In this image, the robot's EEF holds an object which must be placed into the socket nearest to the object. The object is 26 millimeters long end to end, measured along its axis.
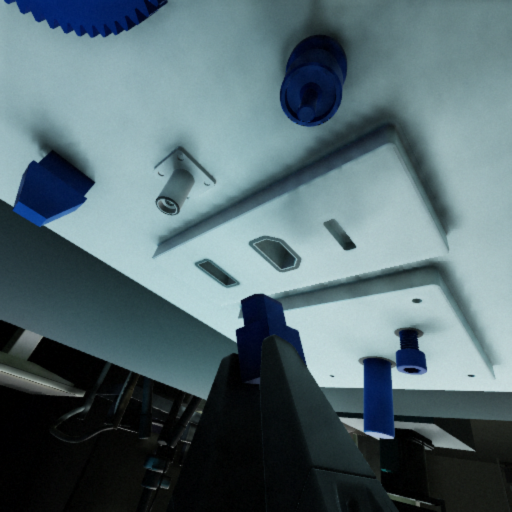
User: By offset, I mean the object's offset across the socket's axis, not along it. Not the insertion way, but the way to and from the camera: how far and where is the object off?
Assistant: 1.5 mm too close to the camera
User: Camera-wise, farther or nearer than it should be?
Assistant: Nearer
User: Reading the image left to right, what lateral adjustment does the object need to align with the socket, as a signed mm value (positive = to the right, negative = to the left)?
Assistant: +1.2 mm
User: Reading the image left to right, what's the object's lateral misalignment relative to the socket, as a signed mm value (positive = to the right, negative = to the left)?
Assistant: -1.2 mm
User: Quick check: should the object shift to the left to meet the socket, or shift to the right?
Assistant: It should shift to the right.
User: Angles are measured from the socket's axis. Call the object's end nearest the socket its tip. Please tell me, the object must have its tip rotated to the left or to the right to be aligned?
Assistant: To the right.
